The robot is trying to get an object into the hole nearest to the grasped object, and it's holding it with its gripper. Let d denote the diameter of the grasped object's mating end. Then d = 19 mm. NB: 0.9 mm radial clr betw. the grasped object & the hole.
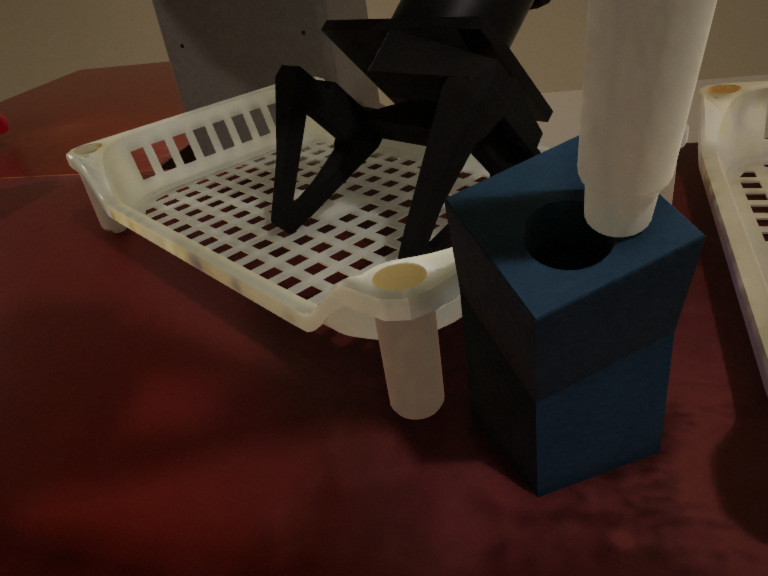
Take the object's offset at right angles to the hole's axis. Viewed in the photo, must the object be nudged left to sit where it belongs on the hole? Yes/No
Yes
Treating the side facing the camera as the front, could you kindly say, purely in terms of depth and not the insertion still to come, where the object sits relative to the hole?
Behind it
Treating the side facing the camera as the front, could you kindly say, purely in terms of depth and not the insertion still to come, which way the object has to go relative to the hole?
Toward the front
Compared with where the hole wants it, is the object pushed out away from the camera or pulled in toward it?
Pushed out
